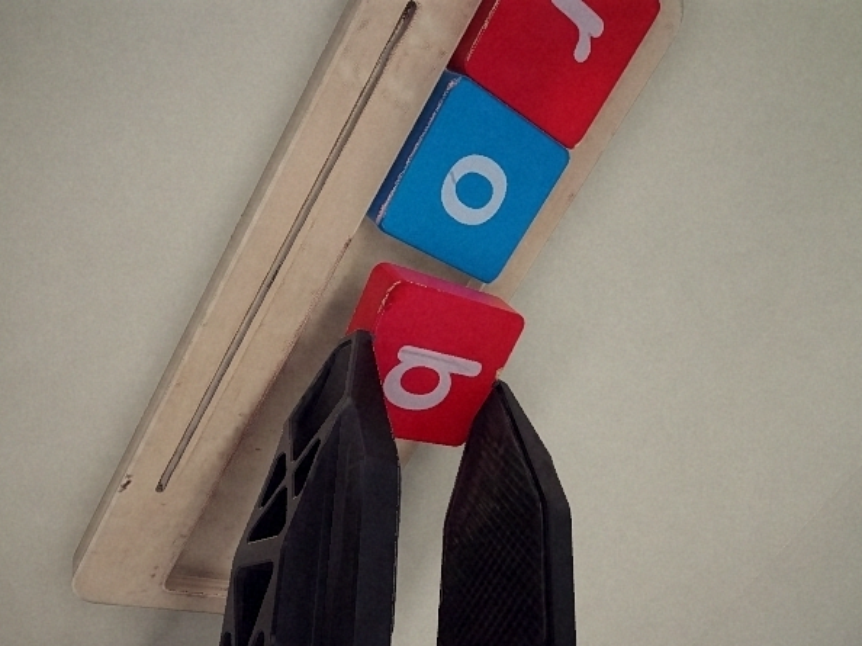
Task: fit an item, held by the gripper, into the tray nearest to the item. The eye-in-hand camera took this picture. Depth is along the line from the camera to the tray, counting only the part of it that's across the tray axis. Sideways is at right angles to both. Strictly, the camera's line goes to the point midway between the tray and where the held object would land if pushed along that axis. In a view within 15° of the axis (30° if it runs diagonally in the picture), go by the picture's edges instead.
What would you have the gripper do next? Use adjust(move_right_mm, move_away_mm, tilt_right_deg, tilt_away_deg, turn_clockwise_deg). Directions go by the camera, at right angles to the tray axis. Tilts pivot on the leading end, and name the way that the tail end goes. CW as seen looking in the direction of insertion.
adjust(-27.0, 16.2, -1, 0, 7)
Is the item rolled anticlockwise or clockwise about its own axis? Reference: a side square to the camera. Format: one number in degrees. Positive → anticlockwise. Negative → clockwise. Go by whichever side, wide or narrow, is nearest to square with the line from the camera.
31
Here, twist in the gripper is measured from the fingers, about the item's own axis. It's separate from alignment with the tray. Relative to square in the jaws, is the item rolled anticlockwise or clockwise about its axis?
Anticlockwise
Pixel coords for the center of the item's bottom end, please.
(414, 349)
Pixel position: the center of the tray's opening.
(321, 437)
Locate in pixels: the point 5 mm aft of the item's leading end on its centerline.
(423, 361)
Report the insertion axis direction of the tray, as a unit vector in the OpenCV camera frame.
[-0.39, -0.47, 0.79]
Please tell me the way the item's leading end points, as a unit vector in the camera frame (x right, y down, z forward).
[-0.40, -0.46, 0.79]
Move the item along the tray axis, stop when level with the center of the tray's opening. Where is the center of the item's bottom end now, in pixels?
(394, 325)
